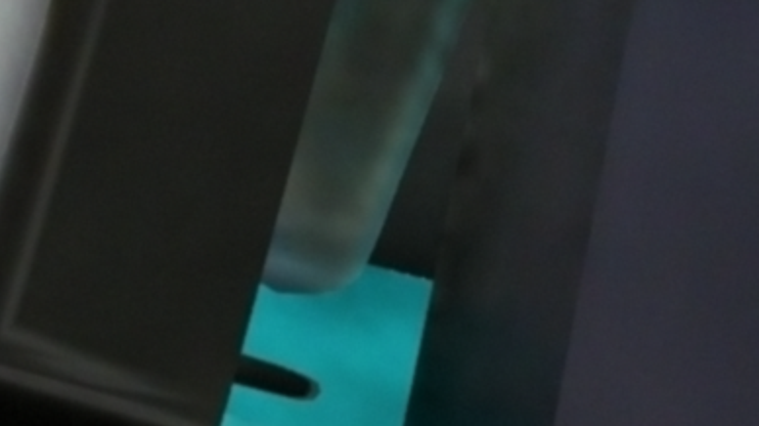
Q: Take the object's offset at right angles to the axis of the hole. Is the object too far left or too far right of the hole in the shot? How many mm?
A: Right, 0.8 mm
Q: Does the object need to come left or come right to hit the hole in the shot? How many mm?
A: Left, 0.8 mm
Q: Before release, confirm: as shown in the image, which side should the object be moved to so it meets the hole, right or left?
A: Left
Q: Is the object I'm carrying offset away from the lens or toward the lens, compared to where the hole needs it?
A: It's offset away from the lens.
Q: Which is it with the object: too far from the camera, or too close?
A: Too far from the camera, 2.2 mm.
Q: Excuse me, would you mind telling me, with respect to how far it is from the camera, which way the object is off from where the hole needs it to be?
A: Too far from the camera
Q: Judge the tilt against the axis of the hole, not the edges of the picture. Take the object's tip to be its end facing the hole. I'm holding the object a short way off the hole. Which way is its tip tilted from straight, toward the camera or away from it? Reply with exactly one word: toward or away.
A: away
